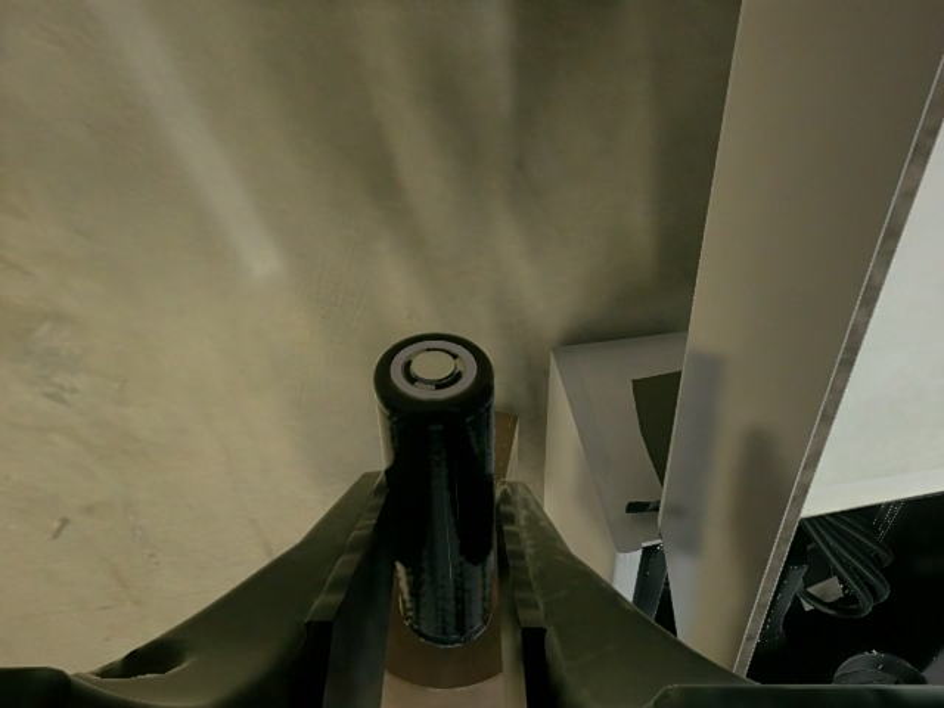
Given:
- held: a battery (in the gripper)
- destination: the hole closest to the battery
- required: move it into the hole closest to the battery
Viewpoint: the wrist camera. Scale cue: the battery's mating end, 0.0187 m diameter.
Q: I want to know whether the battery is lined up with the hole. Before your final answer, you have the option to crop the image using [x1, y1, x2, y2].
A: [230, 188, 750, 708]
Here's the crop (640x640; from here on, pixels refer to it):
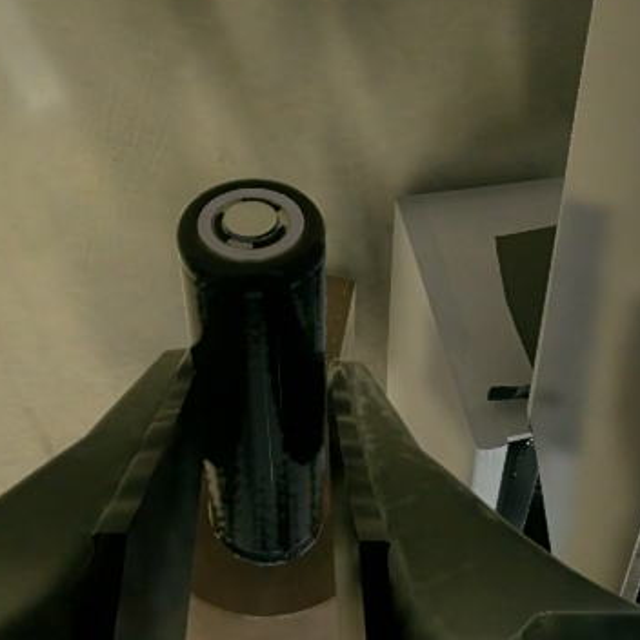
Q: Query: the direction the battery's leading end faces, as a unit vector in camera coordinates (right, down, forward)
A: [0.01, 0.76, 0.65]
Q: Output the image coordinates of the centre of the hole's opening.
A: (268, 502)
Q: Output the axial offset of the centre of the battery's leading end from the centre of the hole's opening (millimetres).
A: 10.5 mm
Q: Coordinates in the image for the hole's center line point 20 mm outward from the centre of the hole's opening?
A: (263, 437)
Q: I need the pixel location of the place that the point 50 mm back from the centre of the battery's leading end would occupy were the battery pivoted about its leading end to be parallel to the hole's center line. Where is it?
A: (251, 315)
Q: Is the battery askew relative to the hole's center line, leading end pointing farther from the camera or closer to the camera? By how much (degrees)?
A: Closer, 1°
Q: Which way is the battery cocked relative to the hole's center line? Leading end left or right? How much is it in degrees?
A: Left, 1°
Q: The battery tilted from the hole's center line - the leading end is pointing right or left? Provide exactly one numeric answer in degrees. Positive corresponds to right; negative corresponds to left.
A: -1
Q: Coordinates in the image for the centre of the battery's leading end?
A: (268, 516)
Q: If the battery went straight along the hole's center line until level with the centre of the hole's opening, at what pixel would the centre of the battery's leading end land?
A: (270, 548)
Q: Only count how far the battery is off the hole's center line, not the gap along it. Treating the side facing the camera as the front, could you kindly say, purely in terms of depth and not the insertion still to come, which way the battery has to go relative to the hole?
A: Toward the back
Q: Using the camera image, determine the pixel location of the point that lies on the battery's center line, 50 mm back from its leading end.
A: (257, 308)
